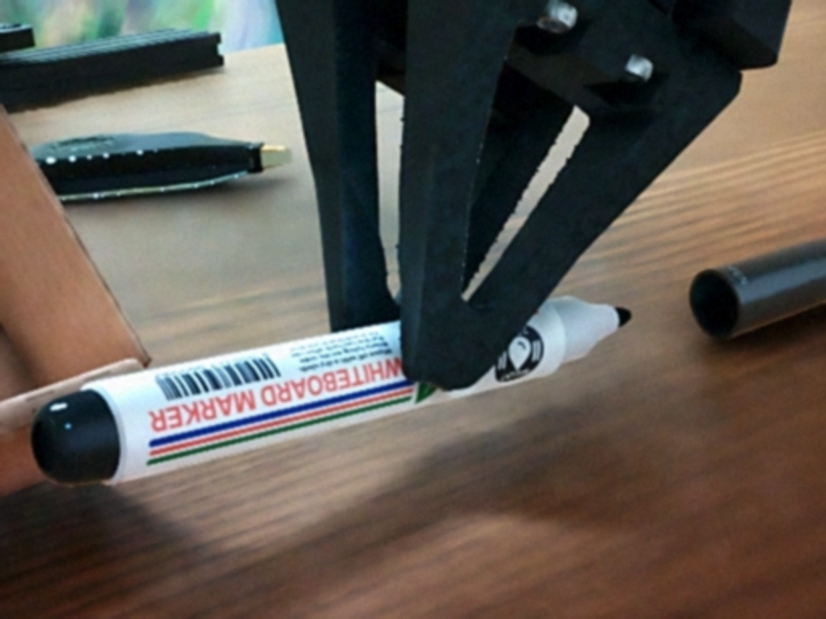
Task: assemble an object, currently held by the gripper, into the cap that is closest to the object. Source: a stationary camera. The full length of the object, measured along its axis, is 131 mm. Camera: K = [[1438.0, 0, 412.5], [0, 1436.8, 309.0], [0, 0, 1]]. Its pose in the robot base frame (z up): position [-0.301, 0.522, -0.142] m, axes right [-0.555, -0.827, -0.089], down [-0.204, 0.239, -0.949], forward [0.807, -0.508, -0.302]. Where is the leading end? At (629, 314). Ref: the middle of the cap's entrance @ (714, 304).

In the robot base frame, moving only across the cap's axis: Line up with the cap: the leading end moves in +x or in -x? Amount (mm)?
-x, 2.6 mm

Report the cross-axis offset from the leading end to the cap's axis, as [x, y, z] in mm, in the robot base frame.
[-2.6, 0.0, -2.7]

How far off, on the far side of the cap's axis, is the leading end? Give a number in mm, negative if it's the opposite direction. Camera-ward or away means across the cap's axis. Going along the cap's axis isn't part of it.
+1.3

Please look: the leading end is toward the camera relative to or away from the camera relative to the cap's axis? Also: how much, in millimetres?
away, 1.3 mm

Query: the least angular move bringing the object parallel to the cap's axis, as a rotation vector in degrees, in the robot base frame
[-7, 0, -7]

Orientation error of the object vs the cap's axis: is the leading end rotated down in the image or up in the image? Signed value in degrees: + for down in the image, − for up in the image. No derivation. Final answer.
+3

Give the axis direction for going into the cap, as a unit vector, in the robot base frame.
[0.00, -1.00, 0.00]

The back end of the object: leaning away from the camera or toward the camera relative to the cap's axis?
toward

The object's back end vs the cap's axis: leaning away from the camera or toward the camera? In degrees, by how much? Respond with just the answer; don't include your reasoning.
toward, 10°

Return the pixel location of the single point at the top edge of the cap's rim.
(704, 274)

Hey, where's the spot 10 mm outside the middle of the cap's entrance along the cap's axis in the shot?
(680, 315)

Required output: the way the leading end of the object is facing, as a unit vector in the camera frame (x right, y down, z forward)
[0.75, -0.15, 0.64]

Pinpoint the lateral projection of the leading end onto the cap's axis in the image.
(638, 329)

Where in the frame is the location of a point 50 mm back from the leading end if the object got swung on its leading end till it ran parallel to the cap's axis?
(429, 378)

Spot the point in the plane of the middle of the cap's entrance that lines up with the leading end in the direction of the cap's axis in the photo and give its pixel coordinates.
(705, 290)
